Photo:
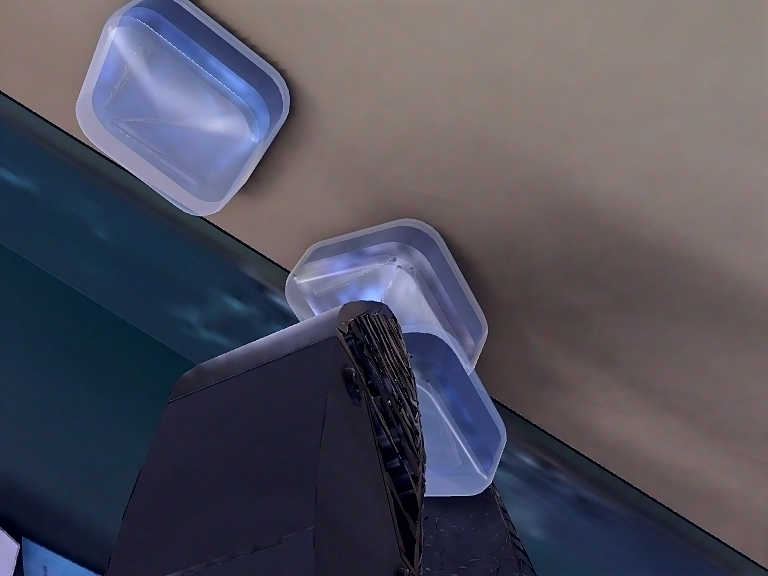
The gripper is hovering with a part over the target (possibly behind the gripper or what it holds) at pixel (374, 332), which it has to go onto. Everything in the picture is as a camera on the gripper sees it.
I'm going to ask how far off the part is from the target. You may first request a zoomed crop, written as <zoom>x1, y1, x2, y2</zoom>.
<zoom>250, 146, 680, 576</zoom>
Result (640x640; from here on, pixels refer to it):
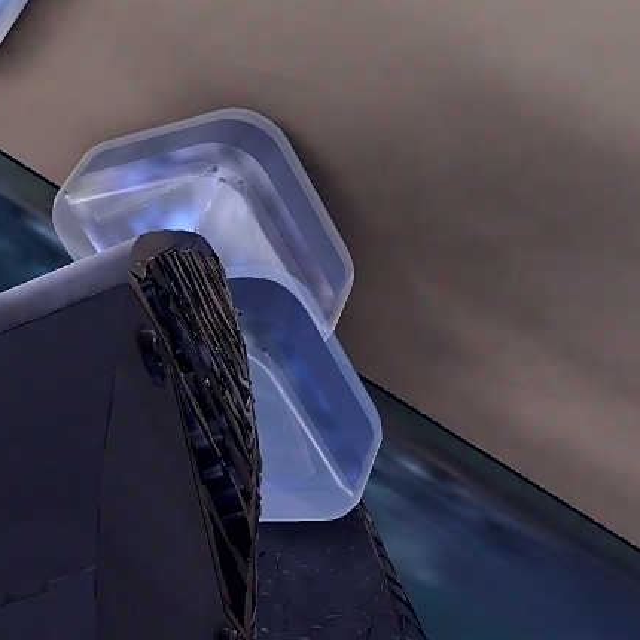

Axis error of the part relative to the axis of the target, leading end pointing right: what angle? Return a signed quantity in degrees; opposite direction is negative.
0

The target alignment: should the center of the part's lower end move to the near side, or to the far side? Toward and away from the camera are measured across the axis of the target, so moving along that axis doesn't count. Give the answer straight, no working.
Near side

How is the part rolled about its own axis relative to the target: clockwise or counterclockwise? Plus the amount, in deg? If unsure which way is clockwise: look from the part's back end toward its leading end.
Clockwise, 1 degree

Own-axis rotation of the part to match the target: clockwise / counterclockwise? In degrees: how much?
Counterclockwise, 1 degree
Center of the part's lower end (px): (239, 362)
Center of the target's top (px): (184, 278)
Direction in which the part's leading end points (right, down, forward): [0.37, -0.62, 0.69]
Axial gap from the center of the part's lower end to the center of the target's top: 5.9 mm
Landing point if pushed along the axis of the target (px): (253, 333)
